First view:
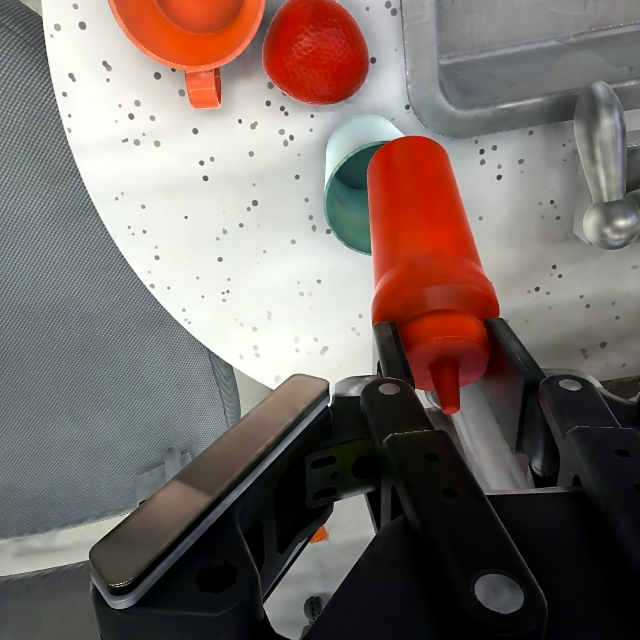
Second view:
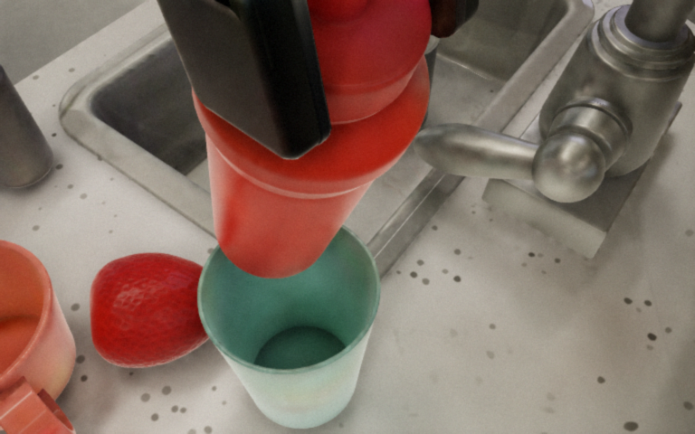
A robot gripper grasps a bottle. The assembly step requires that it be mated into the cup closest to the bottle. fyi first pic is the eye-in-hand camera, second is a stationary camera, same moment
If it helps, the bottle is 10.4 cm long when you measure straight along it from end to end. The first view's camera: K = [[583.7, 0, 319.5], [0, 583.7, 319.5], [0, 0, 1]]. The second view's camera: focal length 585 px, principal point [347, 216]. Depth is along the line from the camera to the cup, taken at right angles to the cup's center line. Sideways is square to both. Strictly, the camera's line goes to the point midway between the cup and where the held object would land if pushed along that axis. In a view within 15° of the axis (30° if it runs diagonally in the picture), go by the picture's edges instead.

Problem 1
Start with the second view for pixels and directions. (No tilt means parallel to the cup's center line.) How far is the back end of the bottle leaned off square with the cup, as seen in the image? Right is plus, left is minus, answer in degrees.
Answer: 8°
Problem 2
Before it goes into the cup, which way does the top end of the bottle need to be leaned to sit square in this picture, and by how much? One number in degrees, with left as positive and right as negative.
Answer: 8°
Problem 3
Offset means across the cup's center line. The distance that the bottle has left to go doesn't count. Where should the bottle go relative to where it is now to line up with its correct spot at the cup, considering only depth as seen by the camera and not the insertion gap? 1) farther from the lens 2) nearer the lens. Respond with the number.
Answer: 2
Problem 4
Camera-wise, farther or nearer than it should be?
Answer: Farther
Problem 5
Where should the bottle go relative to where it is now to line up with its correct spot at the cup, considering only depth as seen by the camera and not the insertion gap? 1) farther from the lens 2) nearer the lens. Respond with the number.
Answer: 2
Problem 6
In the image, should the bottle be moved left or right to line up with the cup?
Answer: Right
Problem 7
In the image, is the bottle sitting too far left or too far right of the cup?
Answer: Left
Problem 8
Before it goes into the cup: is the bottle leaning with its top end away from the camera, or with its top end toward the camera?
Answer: toward
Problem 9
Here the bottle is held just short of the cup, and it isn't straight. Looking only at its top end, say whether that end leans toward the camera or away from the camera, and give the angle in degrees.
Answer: Toward the camera, 17°
